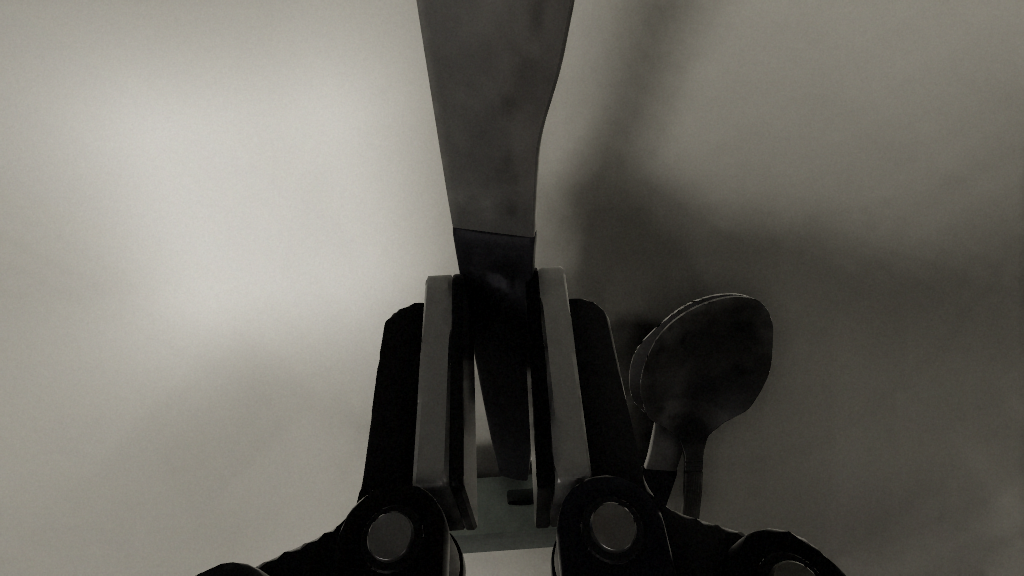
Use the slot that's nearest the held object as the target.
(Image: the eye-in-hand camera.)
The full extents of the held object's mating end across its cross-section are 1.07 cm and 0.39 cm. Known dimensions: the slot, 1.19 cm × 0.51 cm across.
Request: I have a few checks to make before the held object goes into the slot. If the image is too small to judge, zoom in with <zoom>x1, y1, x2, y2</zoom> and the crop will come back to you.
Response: <zoom>450, 420, 560, 530</zoom>
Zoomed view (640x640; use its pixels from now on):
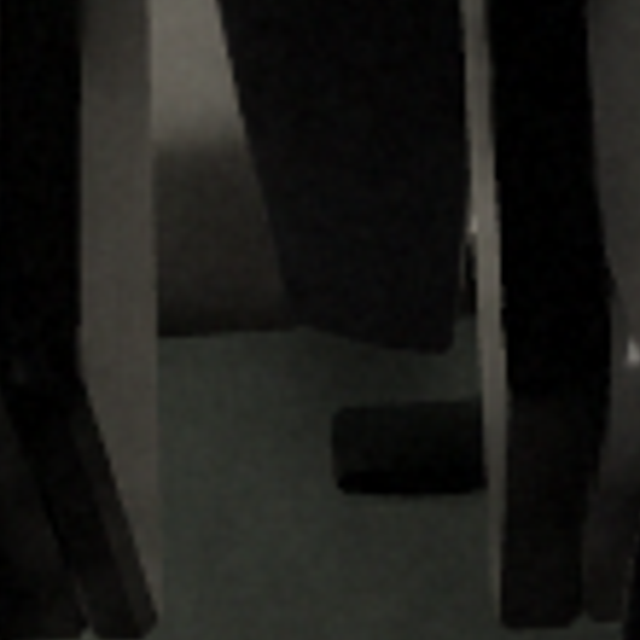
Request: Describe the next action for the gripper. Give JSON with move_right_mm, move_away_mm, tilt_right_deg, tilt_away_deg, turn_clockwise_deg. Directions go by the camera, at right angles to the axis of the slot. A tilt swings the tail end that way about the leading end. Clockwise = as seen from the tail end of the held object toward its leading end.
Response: {"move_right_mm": 3.2, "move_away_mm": -6.9, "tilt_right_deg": 0, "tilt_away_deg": 0, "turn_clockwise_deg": -16}
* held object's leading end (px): [374, 321]
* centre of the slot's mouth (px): [436, 448]
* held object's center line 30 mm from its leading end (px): [359, 115]
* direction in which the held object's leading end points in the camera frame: [0.03, 0.64, 0.76]
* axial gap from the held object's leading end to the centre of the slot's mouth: 0.09 cm
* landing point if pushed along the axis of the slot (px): [374, 326]
